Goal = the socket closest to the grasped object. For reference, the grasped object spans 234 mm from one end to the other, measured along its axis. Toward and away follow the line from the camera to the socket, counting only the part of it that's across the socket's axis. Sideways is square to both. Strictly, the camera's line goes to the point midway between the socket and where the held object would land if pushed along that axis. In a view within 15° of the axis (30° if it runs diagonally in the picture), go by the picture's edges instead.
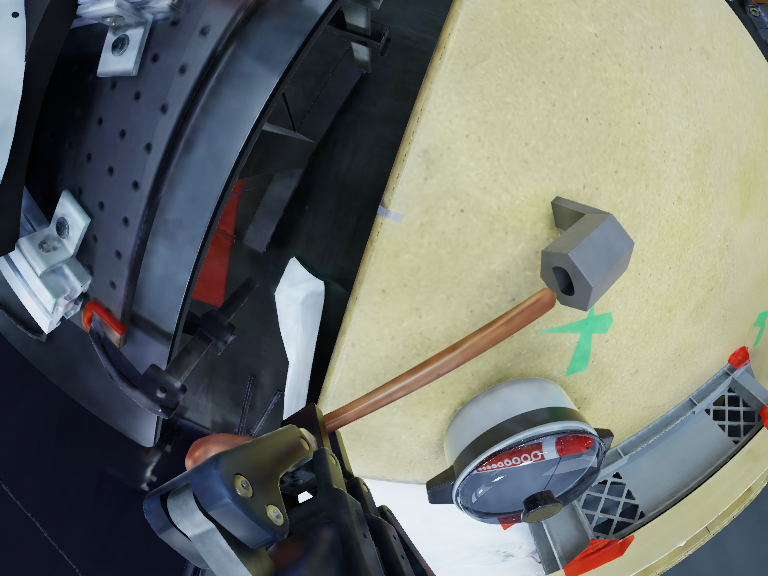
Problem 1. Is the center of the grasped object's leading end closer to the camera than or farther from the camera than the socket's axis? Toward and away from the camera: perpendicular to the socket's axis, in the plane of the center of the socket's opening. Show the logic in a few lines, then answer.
Leading end at (555, 293), socket at (564, 281)
Gap along the axis ≈ 6.1 mm
Pushed straight in, it lands at (562, 286)
Its miss has a component of 4.5 px farther from the camera
Scale that way ≈ 1.09 px/mm
Offset = 4.5 / 1.09 = 4.1 mm
Answer: farther

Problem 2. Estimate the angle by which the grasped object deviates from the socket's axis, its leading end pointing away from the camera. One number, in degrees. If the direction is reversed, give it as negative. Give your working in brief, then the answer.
If it were straight, the grasped object would be seen about 59° from end-on
It's seen about 67° from end-on
Its back end leans 67 - 59 = 8° farther from the camera, so its leading end points closer to the camera
Answer: -8

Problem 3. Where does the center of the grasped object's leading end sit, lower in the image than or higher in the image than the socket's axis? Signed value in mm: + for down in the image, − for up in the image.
1.4

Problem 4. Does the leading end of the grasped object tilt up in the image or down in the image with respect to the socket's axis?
down

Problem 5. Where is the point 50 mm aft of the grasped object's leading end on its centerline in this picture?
(470, 347)

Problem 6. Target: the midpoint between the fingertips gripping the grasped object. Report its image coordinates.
(309, 426)

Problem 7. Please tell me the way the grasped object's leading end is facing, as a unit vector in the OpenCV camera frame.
[0.86, -0.50, -0.03]

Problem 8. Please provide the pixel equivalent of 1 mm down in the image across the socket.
2.0

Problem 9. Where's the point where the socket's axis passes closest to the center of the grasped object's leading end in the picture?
(556, 288)

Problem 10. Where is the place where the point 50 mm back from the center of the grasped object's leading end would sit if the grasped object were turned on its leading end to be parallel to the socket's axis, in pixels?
(479, 356)
